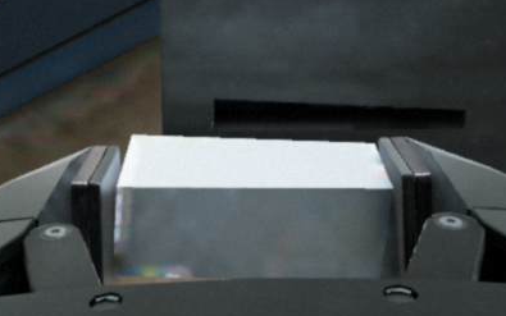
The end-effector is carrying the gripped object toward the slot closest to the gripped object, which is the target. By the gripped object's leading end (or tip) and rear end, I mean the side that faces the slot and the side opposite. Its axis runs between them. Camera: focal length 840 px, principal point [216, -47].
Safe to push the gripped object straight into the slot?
Not yet. Shift the gripped object 18.0 mm right and 3.2 mm to the far side. Then slide it straight in.
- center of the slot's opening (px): [338, 113]
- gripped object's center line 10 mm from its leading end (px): [252, 164]

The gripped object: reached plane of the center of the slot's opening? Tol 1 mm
no
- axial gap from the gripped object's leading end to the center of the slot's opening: 14.5 mm
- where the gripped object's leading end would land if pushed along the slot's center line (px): [252, 110]
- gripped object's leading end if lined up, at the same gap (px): [346, 144]
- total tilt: 0.8 degrees
